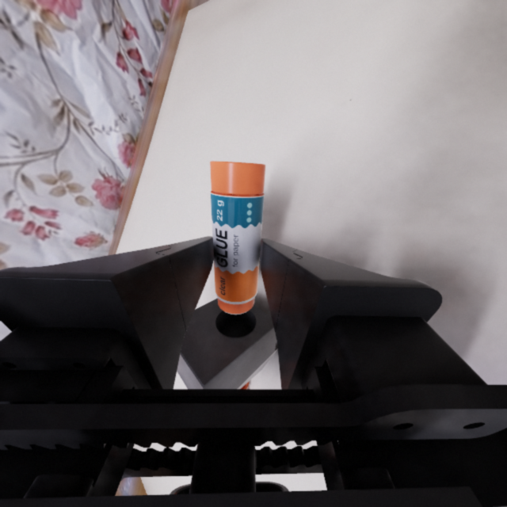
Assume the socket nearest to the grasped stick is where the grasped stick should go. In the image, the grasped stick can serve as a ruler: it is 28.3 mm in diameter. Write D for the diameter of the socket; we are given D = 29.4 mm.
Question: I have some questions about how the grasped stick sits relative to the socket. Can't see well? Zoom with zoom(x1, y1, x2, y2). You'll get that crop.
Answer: zoom(140, 130, 360, 350)
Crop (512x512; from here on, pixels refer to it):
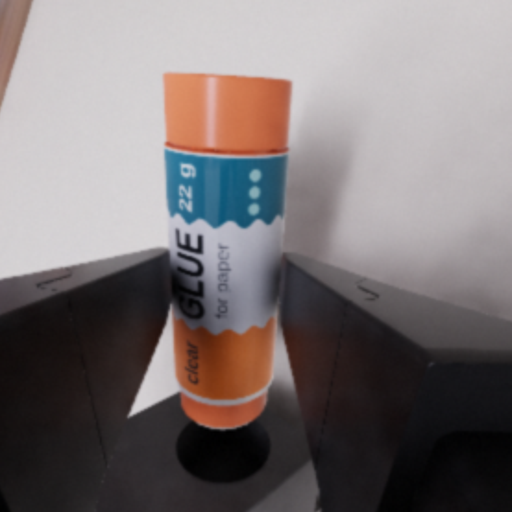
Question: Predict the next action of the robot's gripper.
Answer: Move the grasped stick 2 mm toward the camera. Then slide it straight in.
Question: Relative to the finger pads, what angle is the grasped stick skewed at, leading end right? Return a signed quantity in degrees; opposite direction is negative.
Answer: 0.0
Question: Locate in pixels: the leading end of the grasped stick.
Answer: (224, 403)
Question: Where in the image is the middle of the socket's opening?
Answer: (223, 443)
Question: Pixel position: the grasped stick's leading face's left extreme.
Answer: (184, 403)
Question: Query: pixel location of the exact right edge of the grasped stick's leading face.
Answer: (262, 403)
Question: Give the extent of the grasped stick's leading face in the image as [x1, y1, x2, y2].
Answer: [184, 379, 262, 432]
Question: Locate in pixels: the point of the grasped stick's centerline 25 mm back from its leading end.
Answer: (225, 333)
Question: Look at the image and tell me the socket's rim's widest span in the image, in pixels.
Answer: 95
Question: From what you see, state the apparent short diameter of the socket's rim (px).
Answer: 71
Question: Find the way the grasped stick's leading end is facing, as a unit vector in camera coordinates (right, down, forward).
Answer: [-0.05, 0.90, 0.43]
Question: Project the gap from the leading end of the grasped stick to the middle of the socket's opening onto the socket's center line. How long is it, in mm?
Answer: 14 mm
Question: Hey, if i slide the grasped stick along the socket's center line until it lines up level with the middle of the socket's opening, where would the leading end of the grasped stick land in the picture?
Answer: (223, 438)
